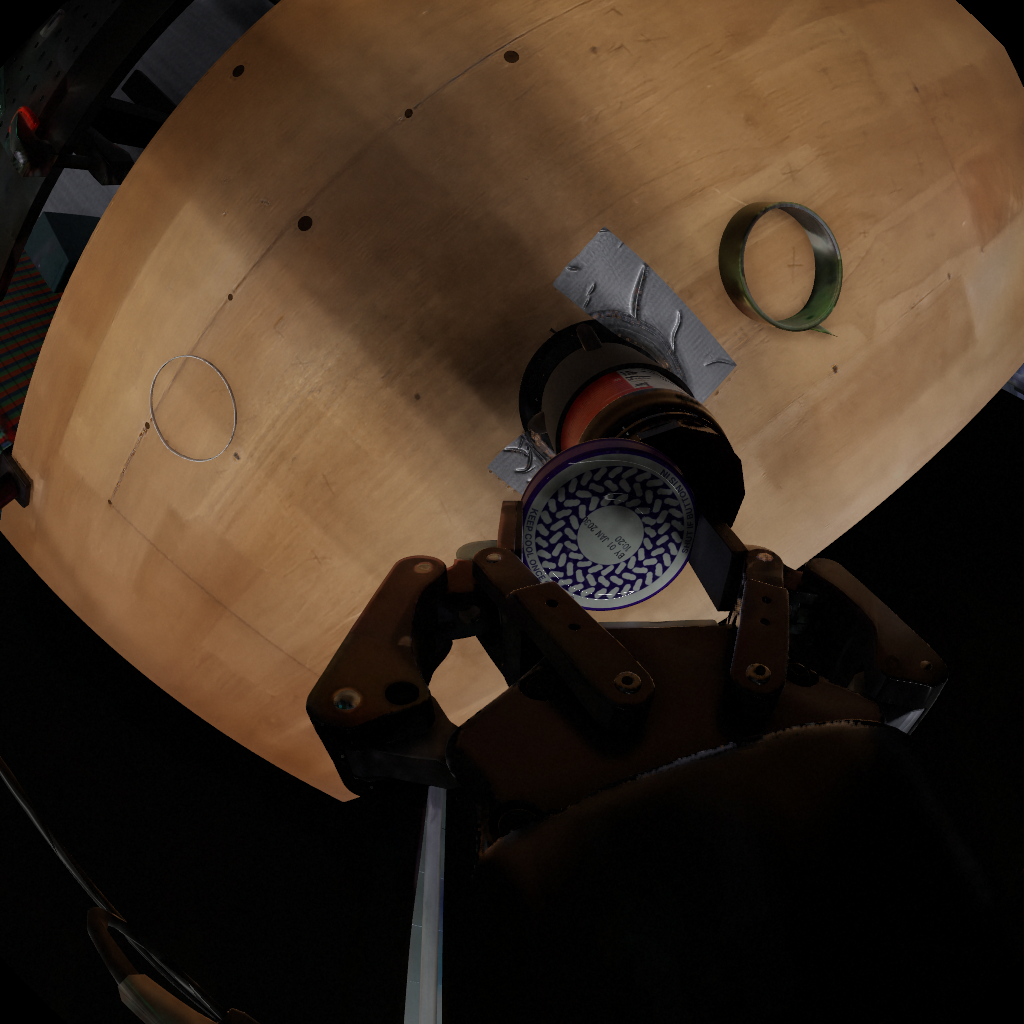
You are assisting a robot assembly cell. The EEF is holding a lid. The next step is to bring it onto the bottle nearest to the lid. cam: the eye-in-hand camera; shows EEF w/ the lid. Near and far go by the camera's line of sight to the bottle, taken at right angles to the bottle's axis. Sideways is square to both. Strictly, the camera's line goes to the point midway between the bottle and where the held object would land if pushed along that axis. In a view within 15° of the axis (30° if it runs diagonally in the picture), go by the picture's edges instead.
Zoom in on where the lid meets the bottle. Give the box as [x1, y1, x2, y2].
[230, 130, 780, 680]
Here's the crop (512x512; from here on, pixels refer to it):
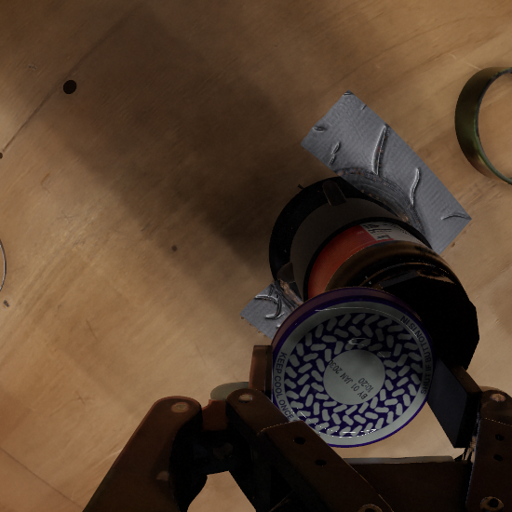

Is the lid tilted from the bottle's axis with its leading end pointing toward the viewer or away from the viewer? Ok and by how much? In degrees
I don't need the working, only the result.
away, 4°

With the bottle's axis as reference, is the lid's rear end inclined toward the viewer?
yes
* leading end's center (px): (350, 367)
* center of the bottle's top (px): (415, 345)
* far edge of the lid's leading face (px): (384, 426)
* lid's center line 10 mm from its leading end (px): (355, 379)
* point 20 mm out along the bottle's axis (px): (432, 370)
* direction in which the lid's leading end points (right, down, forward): [0.02, -0.43, 0.90]
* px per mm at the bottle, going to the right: 2.4
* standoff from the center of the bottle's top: 5.1 mm
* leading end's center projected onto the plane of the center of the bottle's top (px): (348, 361)
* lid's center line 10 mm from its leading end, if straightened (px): (356, 381)
